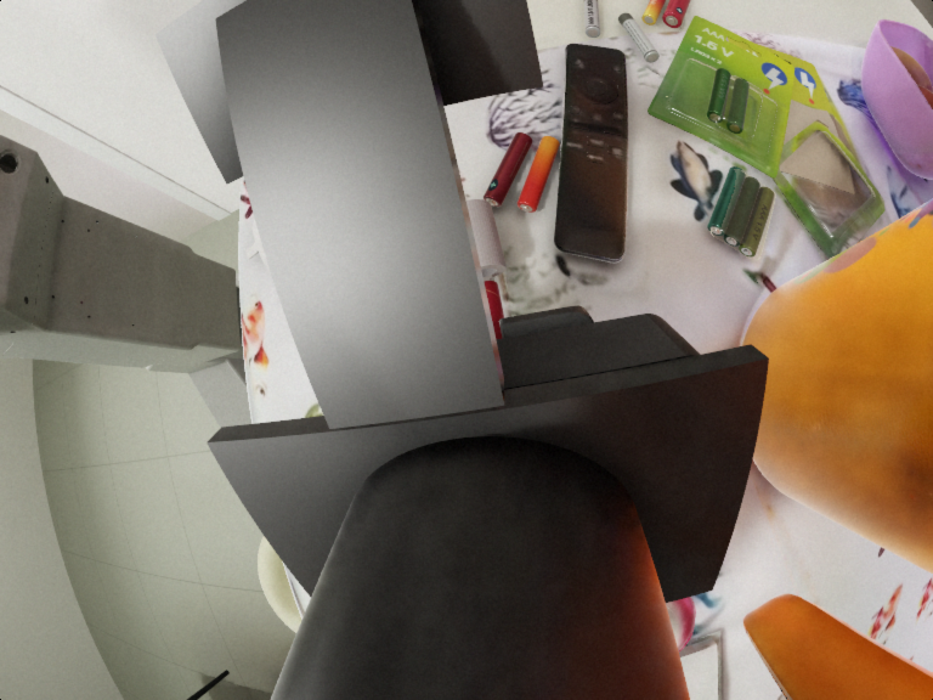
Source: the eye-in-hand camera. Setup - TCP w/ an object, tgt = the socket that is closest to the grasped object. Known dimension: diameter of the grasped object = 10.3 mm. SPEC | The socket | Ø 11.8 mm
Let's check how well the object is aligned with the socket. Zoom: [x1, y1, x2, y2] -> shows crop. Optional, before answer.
[430, 240, 560, 370]
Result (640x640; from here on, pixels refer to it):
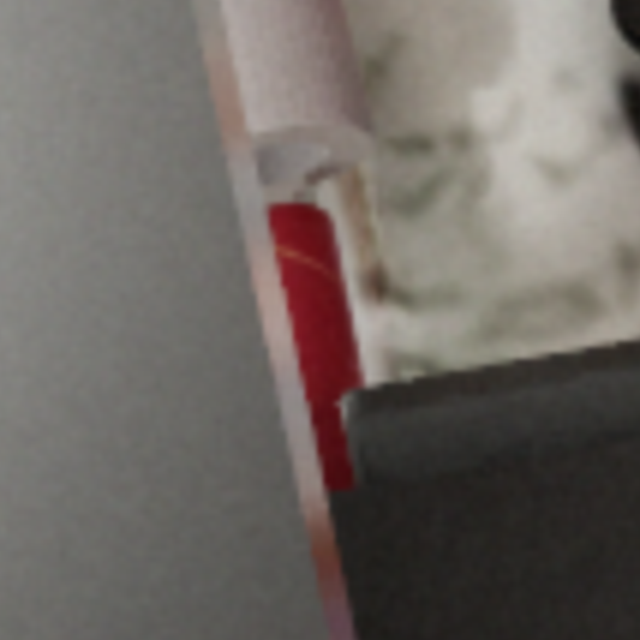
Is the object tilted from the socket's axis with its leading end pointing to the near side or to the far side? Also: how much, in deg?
Far side, 7 deg
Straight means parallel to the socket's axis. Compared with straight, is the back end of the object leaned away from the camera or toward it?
Toward the camera
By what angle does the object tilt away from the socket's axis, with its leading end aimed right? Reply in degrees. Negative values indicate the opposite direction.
2
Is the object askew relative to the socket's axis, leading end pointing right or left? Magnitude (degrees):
Right, 2 deg
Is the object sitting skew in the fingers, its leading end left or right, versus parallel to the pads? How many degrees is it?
Left, 1 deg
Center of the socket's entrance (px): (265, 166)
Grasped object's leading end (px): (275, 212)
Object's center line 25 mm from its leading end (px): (324, 480)
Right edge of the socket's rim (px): (330, 152)
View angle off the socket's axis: 73 deg
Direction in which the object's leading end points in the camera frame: [-0.15, -0.96, 0.24]
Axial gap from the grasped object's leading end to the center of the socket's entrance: 4.6 mm
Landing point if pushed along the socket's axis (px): (264, 165)
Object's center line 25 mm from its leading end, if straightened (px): (335, 485)
